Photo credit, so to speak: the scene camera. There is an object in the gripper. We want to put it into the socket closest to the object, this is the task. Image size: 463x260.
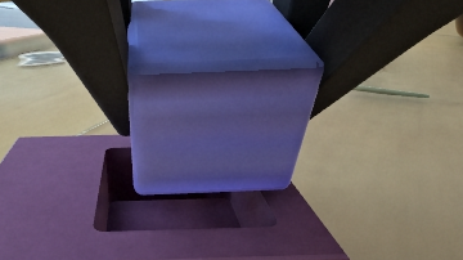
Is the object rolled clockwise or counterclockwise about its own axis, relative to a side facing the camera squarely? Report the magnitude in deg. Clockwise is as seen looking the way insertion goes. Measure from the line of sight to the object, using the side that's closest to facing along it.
counterclockwise, 11 degrees
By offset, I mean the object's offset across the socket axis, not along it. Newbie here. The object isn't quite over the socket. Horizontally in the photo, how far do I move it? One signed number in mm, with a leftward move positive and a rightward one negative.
+4.8 mm
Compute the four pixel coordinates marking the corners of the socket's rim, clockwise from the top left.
[105, 147], [233, 144], [280, 226], [91, 232]
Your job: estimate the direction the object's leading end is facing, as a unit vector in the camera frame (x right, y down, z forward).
[0.03, 0.78, 0.62]
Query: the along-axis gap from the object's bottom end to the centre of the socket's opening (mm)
6.1 mm
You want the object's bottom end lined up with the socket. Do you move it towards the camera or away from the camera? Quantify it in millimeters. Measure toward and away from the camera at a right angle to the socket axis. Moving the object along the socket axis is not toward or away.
towards, 5.0 mm
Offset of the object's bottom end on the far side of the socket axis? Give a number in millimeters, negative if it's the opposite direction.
5.0
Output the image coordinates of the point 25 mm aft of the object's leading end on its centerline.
[210, 31]
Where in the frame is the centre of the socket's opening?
[176, 179]
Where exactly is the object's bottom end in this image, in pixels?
[200, 144]
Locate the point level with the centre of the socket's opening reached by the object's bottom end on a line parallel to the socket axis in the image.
[199, 169]
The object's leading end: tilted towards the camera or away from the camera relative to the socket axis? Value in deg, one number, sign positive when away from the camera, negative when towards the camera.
15
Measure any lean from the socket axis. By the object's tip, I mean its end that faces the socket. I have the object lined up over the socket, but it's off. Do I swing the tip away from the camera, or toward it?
Toward the camera.
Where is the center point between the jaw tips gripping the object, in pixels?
[201, 112]
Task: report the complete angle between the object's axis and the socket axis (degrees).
15 degrees
